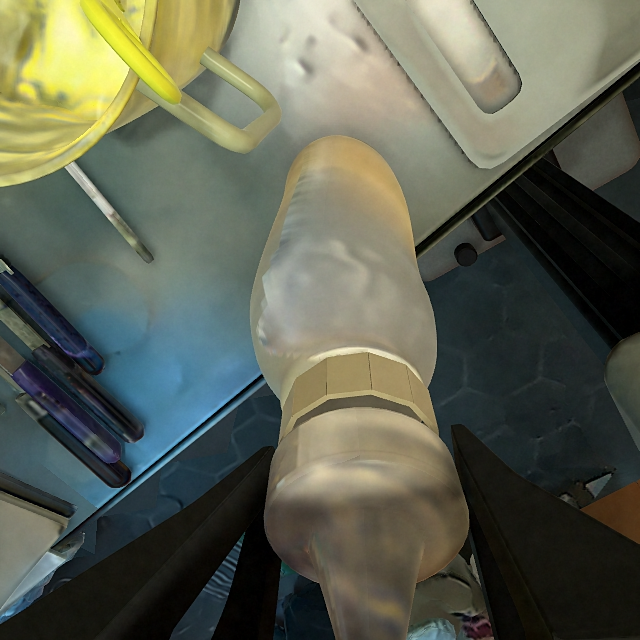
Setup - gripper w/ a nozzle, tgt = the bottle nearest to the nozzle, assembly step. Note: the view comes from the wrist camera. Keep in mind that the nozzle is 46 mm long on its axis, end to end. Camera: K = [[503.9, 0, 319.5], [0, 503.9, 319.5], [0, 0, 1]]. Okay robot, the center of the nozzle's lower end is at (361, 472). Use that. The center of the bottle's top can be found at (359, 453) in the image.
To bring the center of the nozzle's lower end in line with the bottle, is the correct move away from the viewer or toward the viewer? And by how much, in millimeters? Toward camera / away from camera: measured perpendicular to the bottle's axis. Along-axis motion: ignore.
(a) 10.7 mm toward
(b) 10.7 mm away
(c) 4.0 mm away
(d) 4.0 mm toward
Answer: d
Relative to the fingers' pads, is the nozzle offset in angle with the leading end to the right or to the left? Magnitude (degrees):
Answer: right, 0.6°
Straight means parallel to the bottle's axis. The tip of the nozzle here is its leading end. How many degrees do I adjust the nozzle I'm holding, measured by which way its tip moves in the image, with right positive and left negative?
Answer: -3.4°
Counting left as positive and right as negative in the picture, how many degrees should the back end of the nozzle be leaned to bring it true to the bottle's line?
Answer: -3.4°
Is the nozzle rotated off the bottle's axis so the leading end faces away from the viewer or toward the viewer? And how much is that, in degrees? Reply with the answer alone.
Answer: away, 0.5°
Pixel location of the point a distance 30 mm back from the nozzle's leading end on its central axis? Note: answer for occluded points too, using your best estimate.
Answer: (359, 594)
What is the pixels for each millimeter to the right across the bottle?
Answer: 4.2
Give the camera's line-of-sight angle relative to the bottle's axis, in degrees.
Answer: 46.0°
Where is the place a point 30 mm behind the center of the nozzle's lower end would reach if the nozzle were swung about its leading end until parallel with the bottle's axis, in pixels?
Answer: (368, 595)
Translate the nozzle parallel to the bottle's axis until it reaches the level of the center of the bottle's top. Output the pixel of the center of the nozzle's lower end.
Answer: (360, 465)
